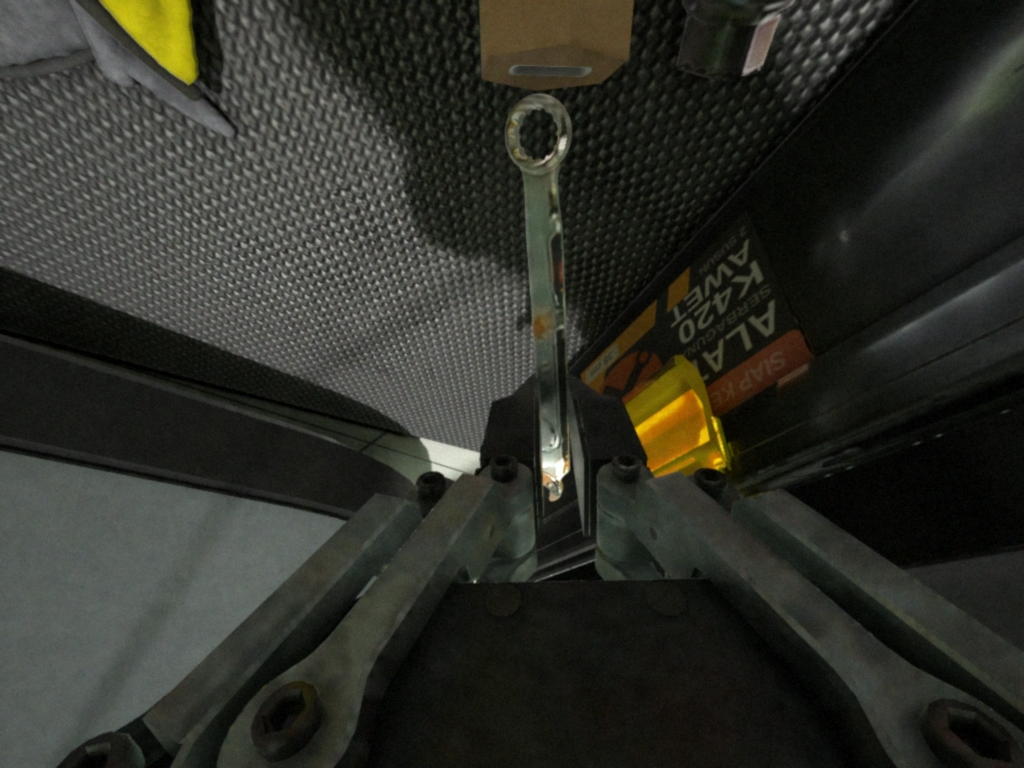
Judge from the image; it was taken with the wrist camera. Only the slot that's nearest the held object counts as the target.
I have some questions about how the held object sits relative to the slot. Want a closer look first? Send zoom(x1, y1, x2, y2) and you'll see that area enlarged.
zoom(400, 30, 740, 370)
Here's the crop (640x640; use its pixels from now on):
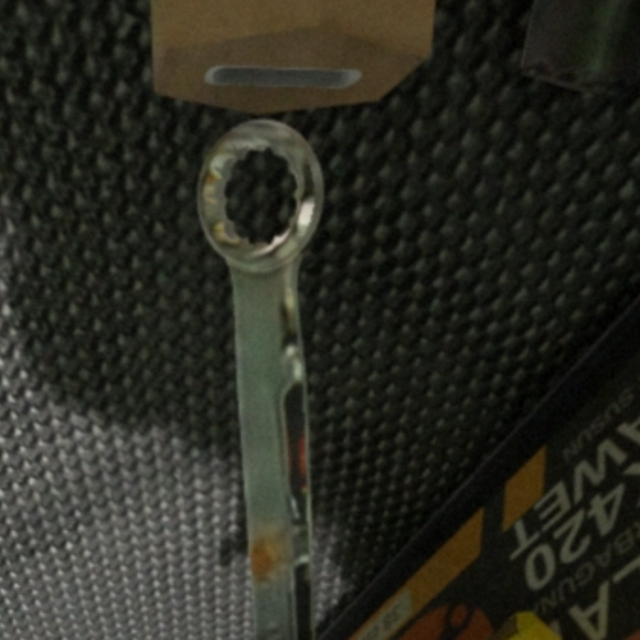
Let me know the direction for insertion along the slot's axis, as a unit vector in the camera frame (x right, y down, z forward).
[-0.01, -0.92, -0.40]
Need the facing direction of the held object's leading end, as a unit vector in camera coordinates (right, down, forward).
[-0.07, -0.86, -0.51]
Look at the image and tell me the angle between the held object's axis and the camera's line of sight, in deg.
85 degrees
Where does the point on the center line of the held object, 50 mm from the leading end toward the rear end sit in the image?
(270, 517)
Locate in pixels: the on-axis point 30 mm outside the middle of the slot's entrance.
(275, 352)
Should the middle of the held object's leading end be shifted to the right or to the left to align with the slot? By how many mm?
right, 3 mm
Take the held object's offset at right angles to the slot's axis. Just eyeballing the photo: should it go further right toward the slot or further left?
It should go further right.
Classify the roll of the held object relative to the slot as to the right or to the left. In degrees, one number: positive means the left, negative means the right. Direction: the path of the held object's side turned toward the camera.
29
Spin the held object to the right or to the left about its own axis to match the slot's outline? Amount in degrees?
right, 29 degrees
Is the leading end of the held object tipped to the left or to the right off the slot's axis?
left
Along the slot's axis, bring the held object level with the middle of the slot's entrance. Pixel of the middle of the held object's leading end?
(257, 78)
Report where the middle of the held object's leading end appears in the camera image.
(257, 120)
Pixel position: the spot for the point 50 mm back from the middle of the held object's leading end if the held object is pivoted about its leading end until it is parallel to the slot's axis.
(250, 530)
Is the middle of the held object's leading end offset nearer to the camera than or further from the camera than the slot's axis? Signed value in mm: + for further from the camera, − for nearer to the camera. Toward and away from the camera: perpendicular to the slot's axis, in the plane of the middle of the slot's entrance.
0
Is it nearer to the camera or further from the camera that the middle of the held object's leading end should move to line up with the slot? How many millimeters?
0 mm
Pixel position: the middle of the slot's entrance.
(282, 77)
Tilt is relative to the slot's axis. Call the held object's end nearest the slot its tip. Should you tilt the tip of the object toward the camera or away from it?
away
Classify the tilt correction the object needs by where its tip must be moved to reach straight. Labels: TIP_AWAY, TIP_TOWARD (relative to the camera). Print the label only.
TIP_AWAY
